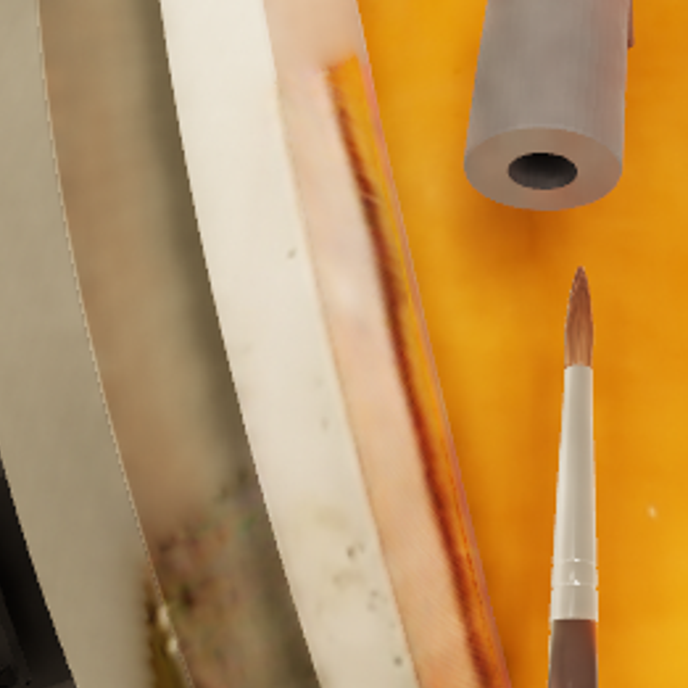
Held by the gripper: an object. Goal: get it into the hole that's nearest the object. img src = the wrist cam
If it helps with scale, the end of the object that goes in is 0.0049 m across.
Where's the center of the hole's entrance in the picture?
(542, 171)

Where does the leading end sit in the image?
(580, 266)

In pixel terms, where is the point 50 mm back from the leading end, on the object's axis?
(574, 585)

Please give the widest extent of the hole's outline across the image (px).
70 px

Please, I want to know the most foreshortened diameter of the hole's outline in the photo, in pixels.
37 px

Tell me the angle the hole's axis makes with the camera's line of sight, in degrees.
53°

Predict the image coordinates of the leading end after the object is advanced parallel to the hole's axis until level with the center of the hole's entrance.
(582, 232)

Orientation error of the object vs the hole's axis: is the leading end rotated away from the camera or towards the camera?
away

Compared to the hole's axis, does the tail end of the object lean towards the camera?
yes

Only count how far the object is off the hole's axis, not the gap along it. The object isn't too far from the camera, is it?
Yes, it is.

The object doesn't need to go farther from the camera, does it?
No, it doesn't.

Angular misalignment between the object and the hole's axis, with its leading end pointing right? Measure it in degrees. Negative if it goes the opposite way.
-1

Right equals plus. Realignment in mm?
-6.0 mm

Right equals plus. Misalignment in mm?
6.0 mm

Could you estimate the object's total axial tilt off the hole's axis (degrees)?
6°

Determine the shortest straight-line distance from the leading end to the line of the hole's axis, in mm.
16.9 mm
